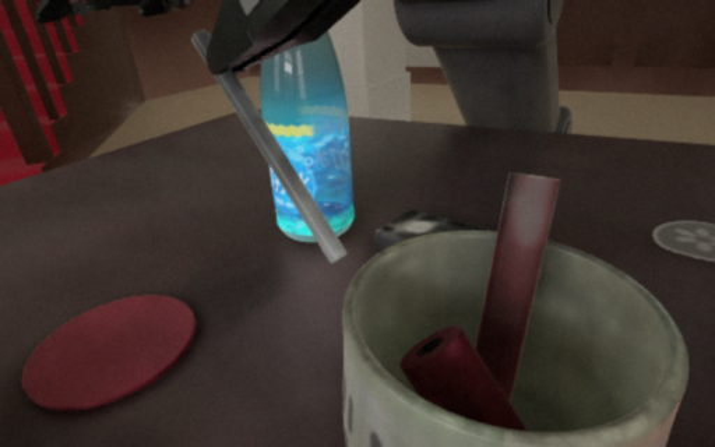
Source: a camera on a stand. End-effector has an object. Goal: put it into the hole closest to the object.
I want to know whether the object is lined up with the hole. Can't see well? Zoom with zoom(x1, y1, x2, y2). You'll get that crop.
zoom(210, 110, 510, 410)
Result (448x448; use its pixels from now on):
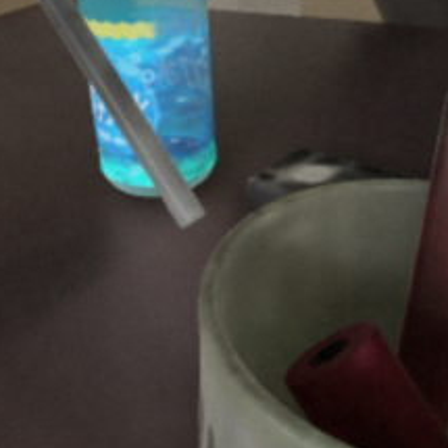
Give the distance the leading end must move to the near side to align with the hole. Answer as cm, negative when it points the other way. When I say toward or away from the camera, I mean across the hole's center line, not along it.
-0.04
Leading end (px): (194, 221)
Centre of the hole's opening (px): (329, 352)
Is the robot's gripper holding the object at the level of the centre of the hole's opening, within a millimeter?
No
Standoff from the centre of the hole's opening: 4.02 cm
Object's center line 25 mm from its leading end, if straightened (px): (134, 128)
